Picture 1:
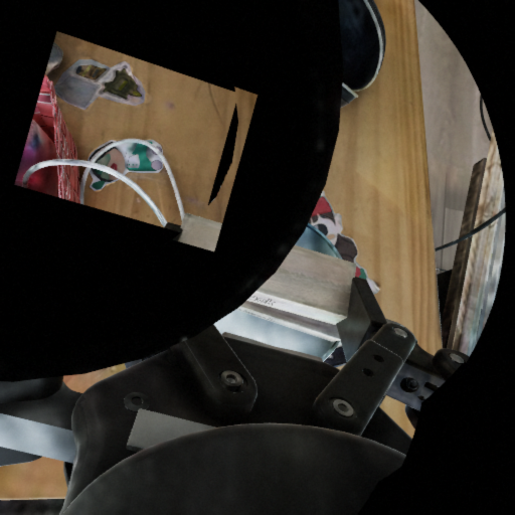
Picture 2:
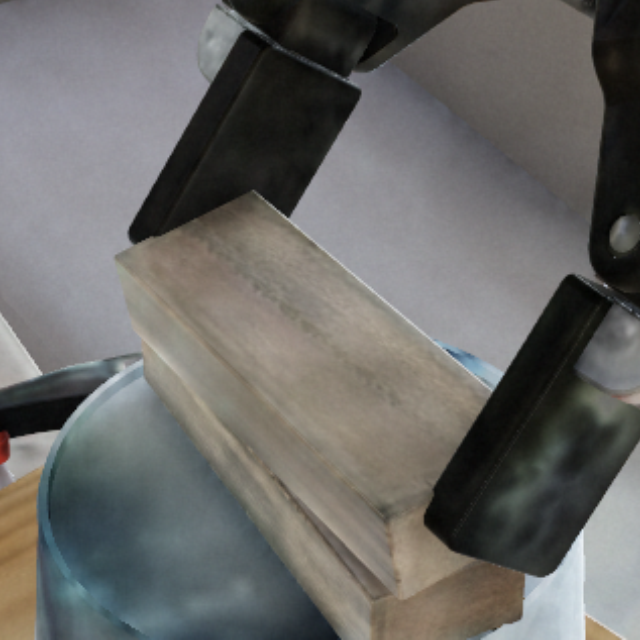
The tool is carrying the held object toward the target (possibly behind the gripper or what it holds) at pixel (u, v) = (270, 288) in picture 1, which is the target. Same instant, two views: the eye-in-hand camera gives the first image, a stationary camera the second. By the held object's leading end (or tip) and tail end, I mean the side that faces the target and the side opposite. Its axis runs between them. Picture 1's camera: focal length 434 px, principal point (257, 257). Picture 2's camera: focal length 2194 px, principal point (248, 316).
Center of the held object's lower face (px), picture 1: (259, 276)
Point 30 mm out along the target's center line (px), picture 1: (283, 275)
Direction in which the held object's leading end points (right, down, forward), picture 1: [-0.22, 0.34, 0.91]
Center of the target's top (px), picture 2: (319, 415)
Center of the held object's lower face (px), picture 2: (328, 416)
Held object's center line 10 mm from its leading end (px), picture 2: (317, 362)
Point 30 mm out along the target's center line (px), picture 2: (318, 247)
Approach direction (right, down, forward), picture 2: [0.02, 0.80, 0.60]
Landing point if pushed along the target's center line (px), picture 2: (328, 447)
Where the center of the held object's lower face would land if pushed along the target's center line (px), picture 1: (257, 278)
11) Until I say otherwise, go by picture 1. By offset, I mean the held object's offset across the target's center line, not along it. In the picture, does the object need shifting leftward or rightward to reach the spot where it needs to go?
It needs shifting rightward.
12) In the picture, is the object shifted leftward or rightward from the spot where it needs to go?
It's shifted leftward.
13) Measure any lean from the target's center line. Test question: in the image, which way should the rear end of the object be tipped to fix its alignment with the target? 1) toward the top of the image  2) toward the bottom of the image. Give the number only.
2
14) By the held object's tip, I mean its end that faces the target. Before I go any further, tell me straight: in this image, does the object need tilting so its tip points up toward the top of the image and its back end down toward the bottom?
Yes
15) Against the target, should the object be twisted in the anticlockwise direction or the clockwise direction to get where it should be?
clockwise
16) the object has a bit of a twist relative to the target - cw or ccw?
ccw
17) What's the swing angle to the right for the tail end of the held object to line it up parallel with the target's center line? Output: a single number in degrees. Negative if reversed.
-5
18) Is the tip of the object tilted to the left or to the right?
The tip is tilted to the left.
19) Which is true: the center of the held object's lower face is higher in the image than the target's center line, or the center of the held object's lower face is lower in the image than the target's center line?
Higher
